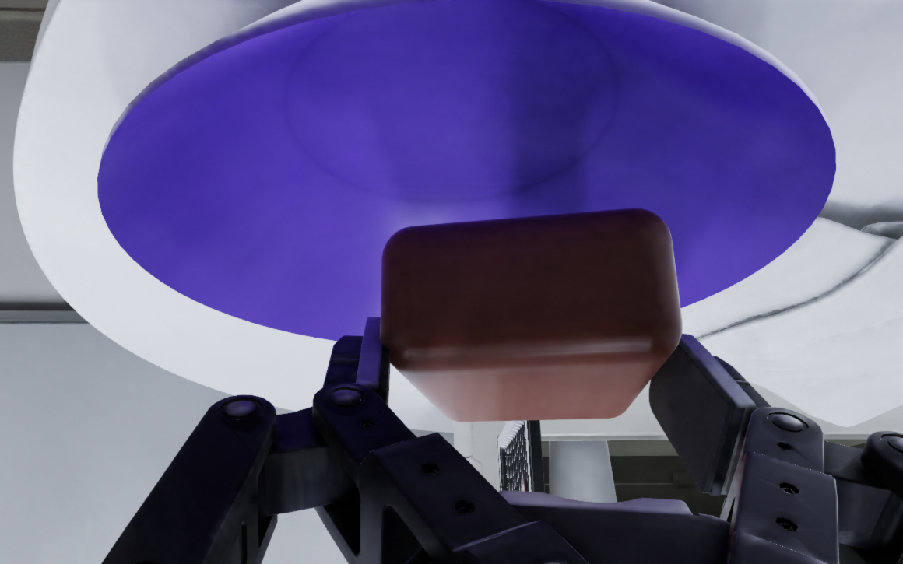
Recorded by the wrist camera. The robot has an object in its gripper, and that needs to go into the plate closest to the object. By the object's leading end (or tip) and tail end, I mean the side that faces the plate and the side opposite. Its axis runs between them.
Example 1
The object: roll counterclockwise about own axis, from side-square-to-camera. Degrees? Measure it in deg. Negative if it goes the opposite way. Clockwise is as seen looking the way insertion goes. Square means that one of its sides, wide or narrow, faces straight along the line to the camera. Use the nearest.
1
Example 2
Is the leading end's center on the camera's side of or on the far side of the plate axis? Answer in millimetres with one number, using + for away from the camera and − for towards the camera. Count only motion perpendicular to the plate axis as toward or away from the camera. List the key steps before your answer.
Leading end at (524, 281), plate at (451, 252)
Gap along the axis ≈ 12.2 mm
Pushed straight in, it lands at (521, 243)
Its miss has a component of 5.2 px towards the camera
Scale that way ≈ 1.4 px/mm
Offset = 5.2 / 1.4 = 3.7 mm
Final answer: -3.7
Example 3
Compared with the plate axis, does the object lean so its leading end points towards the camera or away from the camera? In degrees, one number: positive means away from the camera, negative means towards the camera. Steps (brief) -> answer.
Leading end at (524, 281)
30 mm back along its center line: (529, 382)
If it were straight, that would be at (530, 381)
The difference has a component of 1.1 px away from the camera
At about 0.85 px/mm, that's 1.1 / 0.85 = 1.3 mm
Its tail end leans asin(1.3 / 30) = 2° that way, so its leading end points towards the camera
Final answer: -2
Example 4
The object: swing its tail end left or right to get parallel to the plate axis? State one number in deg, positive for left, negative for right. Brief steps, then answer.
Leading end at (524, 281)
30 mm back along its center line: (529, 382)
If it were straight, that would be at (530, 381)
The difference has a component of 0.7 px left
At about 3.65 px/mm, that's 0.7 / 3.65 = 0.2 mm
Its tail end leans asin(0.2 / 30) = 0° that way
Final answer: 0
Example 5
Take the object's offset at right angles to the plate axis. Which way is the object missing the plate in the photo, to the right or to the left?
It's missing it to the right.
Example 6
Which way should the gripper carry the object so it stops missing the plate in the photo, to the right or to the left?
It should carry it to the left.
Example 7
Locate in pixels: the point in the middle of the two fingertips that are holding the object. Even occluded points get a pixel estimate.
(515, 350)
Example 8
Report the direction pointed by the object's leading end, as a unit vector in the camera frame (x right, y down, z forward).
[0.00, -0.95, 0.30]
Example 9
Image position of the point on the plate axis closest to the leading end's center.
(452, 289)
